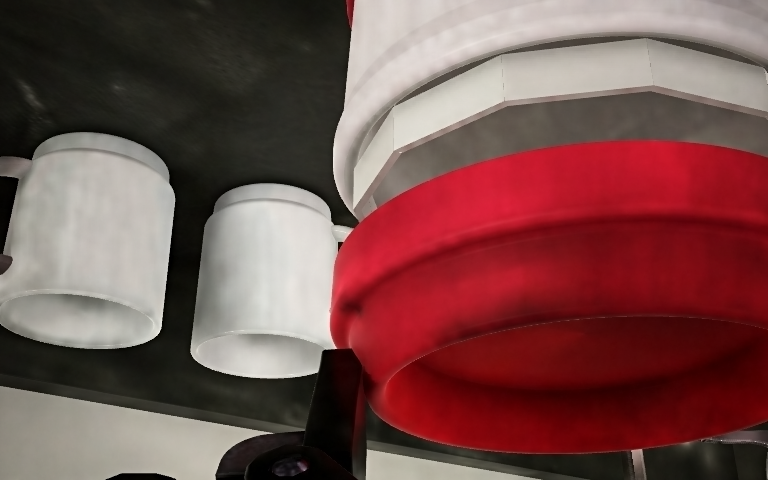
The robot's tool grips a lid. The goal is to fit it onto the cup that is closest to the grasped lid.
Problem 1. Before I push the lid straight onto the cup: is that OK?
Not yet. Move the lid 4.9 mm nearer to the camera. Then slide it straight on.
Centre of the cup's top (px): [575, 218]
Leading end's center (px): [578, 277]
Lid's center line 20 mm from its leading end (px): [590, 381]
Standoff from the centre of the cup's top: 9.7 mm
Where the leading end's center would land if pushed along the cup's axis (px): [573, 230]
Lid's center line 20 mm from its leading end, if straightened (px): [589, 382]
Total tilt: 1°
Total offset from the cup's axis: 4.9 mm
